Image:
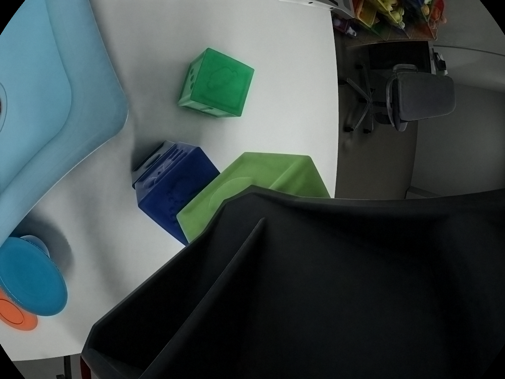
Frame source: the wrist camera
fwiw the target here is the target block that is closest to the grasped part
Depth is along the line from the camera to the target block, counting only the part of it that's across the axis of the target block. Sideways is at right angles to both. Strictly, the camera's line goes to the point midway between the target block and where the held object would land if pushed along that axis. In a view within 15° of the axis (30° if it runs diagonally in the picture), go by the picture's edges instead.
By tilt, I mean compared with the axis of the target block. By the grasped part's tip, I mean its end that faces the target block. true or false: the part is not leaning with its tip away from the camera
false
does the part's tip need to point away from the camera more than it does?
no
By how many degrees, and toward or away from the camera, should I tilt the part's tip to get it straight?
8 degrees, toward the camera.
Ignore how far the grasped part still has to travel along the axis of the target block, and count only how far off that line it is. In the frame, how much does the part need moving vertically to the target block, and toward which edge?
12.8 mm, toward the bottom edge
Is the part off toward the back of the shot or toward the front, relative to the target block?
Toward the back
